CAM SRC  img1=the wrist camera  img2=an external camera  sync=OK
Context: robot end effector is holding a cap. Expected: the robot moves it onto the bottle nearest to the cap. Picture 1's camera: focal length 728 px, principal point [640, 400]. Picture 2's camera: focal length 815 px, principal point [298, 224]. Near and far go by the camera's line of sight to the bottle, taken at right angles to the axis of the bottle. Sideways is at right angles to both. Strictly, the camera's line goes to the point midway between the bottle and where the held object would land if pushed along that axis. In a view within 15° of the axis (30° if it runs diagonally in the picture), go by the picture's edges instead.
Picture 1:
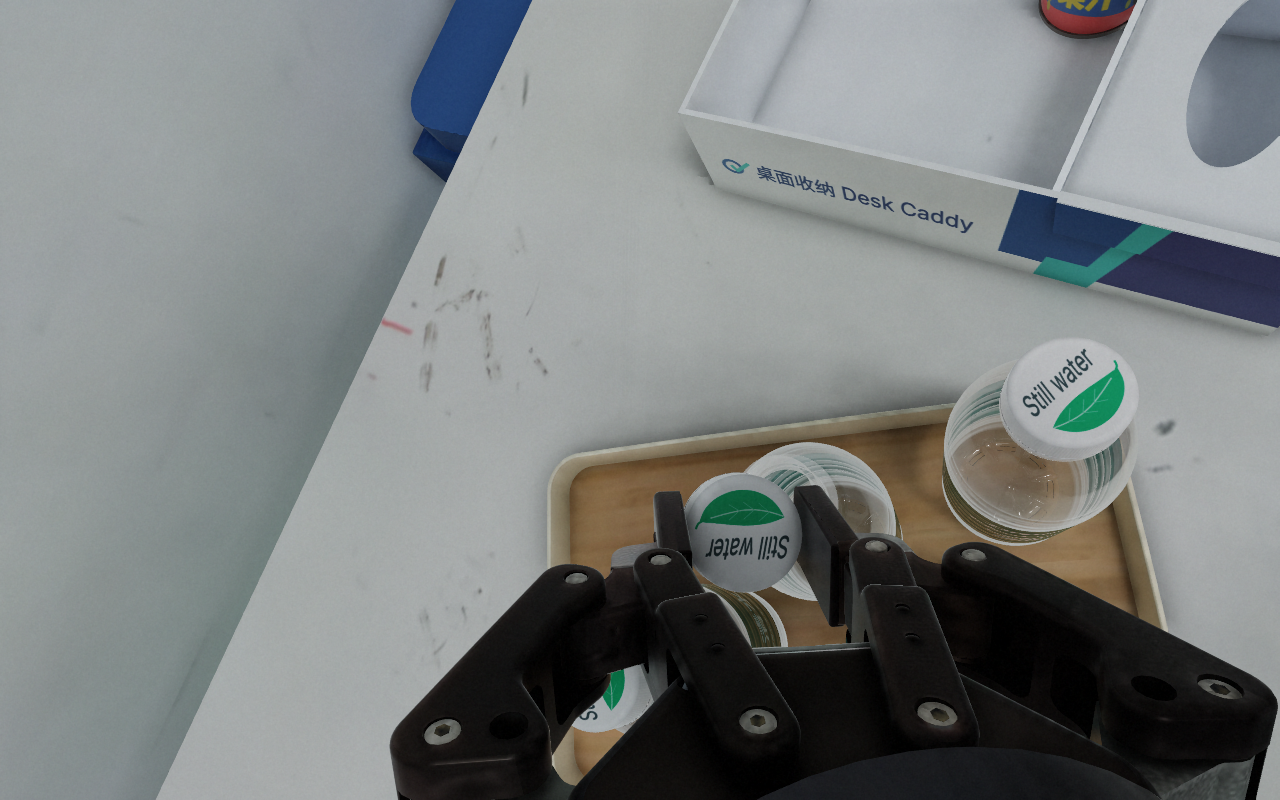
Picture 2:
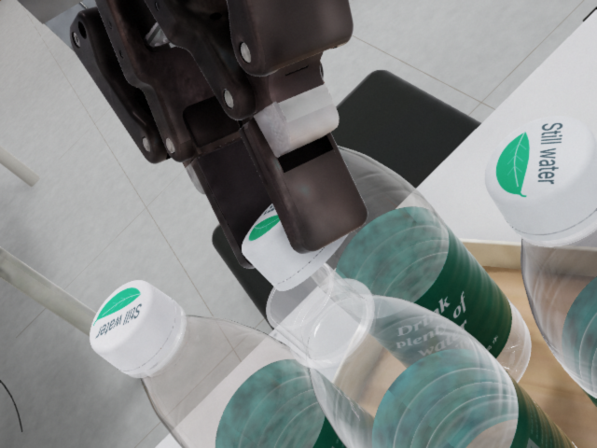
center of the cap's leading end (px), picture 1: [736, 529]
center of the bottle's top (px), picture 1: [776, 496]
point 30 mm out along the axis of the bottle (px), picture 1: [754, 481]
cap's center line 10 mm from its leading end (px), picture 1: [741, 531]
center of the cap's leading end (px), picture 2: [316, 249]
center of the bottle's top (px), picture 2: [298, 294]
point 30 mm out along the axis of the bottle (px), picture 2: [237, 239]
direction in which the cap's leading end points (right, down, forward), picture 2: [0.70, 0.68, 0.22]
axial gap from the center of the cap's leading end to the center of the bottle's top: 11.0 mm
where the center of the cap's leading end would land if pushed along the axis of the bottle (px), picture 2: [337, 269]
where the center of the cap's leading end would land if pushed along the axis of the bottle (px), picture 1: [745, 532]
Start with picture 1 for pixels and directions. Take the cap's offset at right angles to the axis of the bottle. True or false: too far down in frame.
True
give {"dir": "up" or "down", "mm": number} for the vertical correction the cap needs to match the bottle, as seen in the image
{"dir": "up", "mm": 10.5}
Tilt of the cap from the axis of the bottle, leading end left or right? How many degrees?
21° left
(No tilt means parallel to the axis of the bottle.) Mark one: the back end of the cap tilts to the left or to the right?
right
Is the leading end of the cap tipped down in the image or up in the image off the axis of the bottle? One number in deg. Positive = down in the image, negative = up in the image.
-8
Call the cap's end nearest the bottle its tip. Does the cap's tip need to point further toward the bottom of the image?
Yes
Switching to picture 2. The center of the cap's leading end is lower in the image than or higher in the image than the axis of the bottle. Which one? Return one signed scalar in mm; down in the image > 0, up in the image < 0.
-13.4
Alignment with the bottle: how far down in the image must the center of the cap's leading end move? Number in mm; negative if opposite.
13.4
